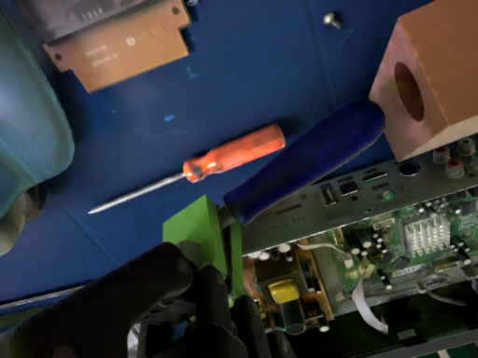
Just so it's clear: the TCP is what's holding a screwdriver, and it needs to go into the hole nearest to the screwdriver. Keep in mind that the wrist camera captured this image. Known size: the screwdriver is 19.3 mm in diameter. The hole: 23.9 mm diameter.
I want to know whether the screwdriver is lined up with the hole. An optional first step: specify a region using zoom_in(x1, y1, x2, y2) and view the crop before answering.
zoom_in(208, 0, 478, 270)
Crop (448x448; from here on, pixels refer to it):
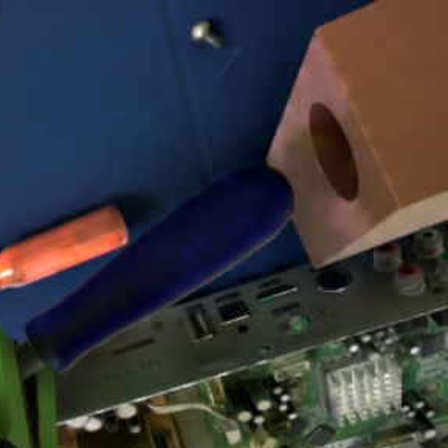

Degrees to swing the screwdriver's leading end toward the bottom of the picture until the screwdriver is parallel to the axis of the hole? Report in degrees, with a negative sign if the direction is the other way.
+13

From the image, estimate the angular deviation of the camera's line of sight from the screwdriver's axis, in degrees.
76

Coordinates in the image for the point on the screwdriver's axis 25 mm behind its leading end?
[192, 244]

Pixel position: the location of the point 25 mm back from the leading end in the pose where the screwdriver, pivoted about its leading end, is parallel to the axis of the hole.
[180, 222]

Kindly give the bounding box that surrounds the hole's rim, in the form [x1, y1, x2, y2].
[308, 101, 358, 201]

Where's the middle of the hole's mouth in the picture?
[332, 152]

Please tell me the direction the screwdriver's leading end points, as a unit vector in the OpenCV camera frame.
[0.81, -0.57, -0.15]

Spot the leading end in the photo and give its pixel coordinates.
[283, 181]

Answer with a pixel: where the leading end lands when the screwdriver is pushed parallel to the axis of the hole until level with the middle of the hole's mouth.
[335, 160]
